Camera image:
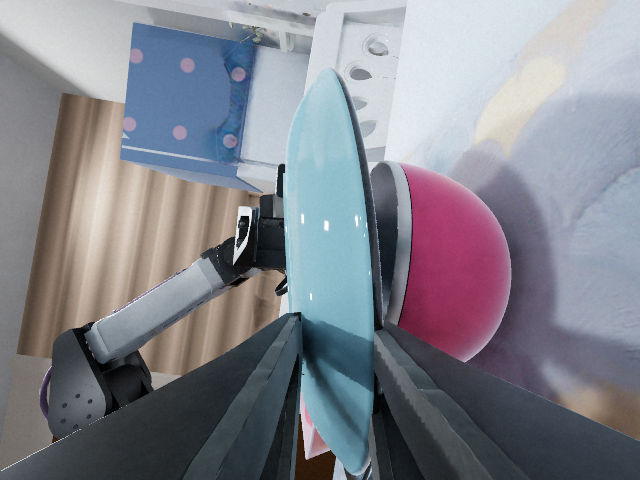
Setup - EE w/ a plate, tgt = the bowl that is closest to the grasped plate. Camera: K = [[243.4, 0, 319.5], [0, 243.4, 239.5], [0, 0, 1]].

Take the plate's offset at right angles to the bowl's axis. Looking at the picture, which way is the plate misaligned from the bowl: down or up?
Down
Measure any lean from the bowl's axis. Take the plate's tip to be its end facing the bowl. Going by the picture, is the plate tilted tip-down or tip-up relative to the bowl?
tip-up
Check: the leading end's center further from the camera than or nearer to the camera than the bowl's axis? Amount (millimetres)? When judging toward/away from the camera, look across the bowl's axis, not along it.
Hard to tell from this view: probably between 11.0 mm nearer and 1.0 mm further. I'd look again from closer, or from another side.
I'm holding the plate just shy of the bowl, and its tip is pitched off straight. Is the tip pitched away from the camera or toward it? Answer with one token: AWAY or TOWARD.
AWAY
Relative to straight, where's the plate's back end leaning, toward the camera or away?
It's leaning toward the camera.
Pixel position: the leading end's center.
(325, 259)
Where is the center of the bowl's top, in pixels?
(360, 262)
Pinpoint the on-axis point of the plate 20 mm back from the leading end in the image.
(290, 261)
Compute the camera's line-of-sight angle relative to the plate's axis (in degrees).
82 degrees
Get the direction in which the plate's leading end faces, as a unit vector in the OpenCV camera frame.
[0.99, -0.05, 0.12]
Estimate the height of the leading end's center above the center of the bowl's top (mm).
22.3 mm
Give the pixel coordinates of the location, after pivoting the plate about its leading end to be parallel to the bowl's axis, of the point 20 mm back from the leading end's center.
(291, 253)
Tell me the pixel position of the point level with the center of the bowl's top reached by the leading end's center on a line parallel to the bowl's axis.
(363, 264)
